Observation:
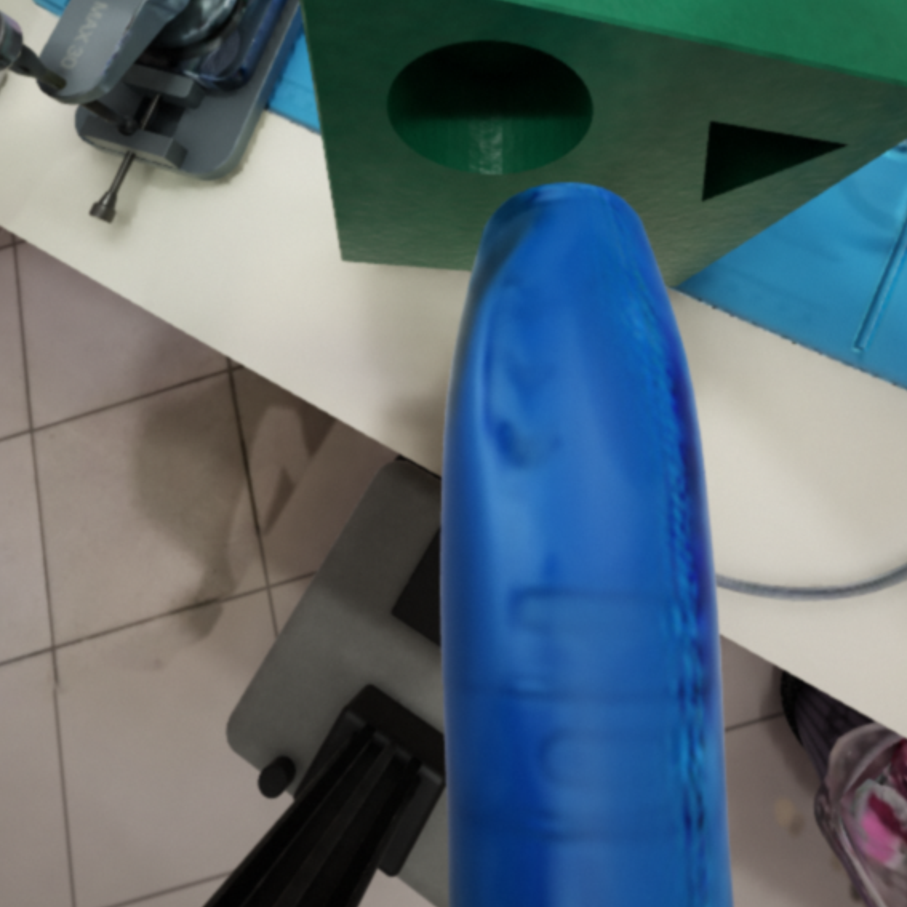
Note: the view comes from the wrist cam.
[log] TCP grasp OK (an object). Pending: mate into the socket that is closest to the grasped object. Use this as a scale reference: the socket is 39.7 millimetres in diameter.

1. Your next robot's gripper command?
Tilt the object's tail end 10.2 deg to the far side, pivoting on its leading end. Shift the object 13.2 mm left and 1.8 mm to the near side. Then slide it straight in.
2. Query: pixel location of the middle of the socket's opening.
(491, 119)
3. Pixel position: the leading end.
(561, 227)
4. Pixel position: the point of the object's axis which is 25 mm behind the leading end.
(566, 347)
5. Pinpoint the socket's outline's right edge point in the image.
(592, 117)
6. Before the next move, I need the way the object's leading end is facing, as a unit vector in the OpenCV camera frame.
[-0.01, -0.93, 0.37]
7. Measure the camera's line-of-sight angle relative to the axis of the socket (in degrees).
54.3
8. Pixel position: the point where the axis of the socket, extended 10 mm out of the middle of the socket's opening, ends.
(491, 165)
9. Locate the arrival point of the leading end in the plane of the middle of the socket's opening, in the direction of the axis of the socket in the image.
(557, 123)
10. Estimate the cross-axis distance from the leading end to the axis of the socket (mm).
13.3
